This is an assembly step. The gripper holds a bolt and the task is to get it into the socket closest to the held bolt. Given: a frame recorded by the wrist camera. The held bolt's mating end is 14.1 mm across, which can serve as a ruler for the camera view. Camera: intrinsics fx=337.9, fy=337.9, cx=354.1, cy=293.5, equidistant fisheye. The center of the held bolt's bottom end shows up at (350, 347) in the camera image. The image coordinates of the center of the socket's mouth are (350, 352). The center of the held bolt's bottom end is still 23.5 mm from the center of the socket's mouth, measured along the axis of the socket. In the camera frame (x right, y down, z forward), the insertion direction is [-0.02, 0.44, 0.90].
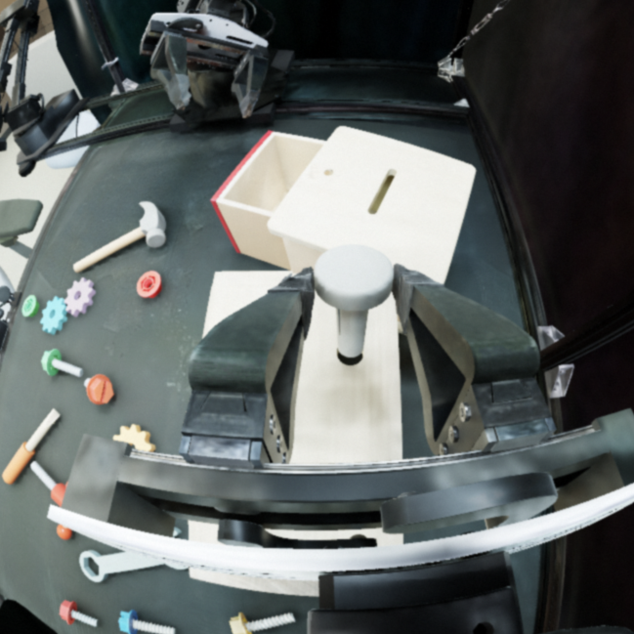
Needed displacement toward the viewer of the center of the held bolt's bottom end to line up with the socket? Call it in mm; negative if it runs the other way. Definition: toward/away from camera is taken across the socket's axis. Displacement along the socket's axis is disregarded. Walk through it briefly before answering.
Leading end at (350, 347), socket at (350, 352)
Gap along the axis ≈ 23.5 mm
Pushed straight in, it lands at (350, 358)
Its miss has a component of 6.3 px toward the viewer
Scale that way ≈ 1.59 px/mm
Offset = 6.3 / 1.59 = 4.0 mm
Answer: -4.0

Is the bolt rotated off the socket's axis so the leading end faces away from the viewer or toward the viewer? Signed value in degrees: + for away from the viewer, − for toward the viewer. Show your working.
Leading end at (350, 347)
50 mm back along its center line: (353, 276)
If it were straight, that would be at (351, 310)
The difference has a component of 38.0 px away from the viewer
At about 2.18 px/mm, that's 38.0 / 2.18 = 17.4 mm
Its rear end leans asin(17.4 / 50) = 20° that way, so its leading end points toward the viewer
Answer: -20

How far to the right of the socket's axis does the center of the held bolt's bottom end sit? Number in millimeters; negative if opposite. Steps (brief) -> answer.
Leading end at (350, 347), socket at (350, 352)
Gap along the axis ≈ 23.5 mm
Pushed straight in, it lands at (350, 358)
Its miss has a component of 0.2 px to the right
Scale that way ≈ 1.66 px/mm
Offset = 0.2 / 1.66 = 0.1 mm
Answer: +0.1
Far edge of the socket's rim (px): (350, 339)
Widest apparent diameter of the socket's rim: 27 px
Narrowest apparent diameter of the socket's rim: 26 px
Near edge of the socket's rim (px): (349, 365)
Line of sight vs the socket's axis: 16°
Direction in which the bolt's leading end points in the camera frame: [-0.04, 0.72, 0.69]
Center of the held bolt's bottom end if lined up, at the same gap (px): (350, 340)
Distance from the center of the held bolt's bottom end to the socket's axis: 4.0 mm
